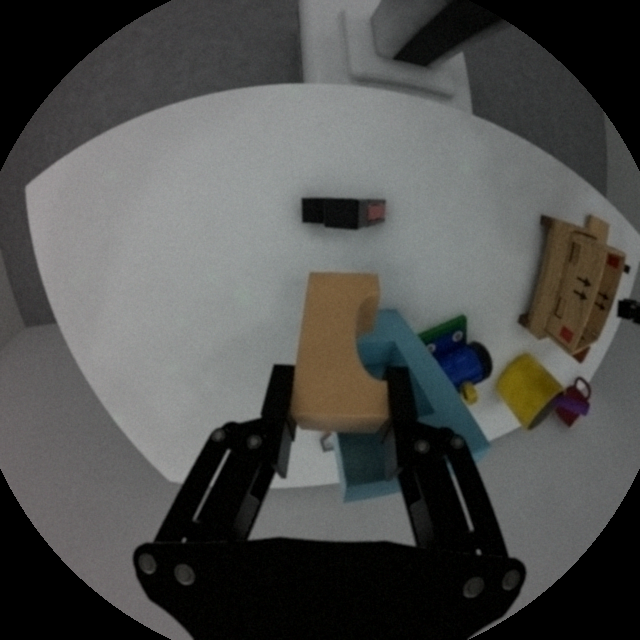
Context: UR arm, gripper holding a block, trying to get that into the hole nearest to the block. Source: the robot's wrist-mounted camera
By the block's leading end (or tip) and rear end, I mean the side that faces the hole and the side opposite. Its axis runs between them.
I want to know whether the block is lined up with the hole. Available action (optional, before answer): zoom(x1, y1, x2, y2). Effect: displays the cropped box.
zoom(230, 260, 520, 550)
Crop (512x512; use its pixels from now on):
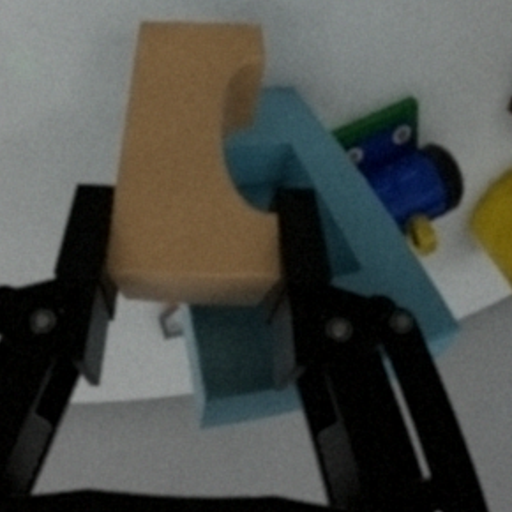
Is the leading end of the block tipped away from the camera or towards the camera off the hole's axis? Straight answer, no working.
Away
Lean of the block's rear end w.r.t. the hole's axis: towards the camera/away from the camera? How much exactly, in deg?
Towards, 24°
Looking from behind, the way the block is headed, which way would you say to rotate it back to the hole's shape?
Counterclockwise.
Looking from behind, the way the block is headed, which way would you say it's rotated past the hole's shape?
Clockwise.
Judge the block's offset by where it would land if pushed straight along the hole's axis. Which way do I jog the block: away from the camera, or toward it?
away
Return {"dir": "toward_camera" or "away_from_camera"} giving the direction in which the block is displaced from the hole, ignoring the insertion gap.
{"dir": "toward_camera"}
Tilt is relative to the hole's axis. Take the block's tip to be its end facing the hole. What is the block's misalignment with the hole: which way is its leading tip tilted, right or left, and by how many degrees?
Left, 3 degrees
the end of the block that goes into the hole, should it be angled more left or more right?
right
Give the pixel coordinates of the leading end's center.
(195, 187)
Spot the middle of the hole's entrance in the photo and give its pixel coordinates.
(277, 203)
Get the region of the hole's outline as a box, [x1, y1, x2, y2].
[208, 142, 363, 292]
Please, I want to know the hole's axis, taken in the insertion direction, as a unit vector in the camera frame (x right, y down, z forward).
[0.02, 0.87, 0.49]
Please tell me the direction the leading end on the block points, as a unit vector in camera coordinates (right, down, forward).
[0.06, 0.59, 0.81]
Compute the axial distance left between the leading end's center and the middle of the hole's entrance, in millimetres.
16 mm
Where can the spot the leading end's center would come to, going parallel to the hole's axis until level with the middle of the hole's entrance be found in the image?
(194, 230)
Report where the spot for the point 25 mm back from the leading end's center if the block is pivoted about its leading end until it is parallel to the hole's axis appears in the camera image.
(198, 100)
